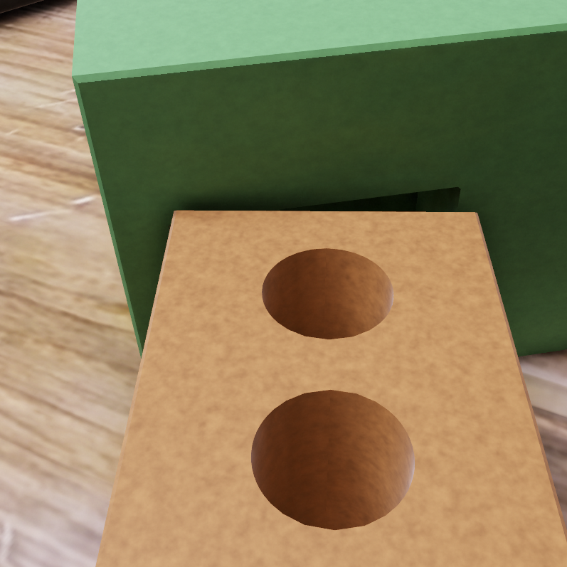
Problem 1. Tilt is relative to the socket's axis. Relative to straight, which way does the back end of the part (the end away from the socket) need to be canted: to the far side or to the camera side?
Far side
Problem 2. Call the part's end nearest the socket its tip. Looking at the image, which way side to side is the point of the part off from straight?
Right
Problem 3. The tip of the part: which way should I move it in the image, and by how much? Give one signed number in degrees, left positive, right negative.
9°
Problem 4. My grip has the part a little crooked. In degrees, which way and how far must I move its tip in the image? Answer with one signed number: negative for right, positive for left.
9°
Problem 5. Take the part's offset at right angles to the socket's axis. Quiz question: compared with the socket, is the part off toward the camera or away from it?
Toward it
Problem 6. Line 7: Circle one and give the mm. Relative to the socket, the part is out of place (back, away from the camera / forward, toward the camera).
Forward, toward the camera, 6.0 mm
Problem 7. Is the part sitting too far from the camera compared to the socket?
No
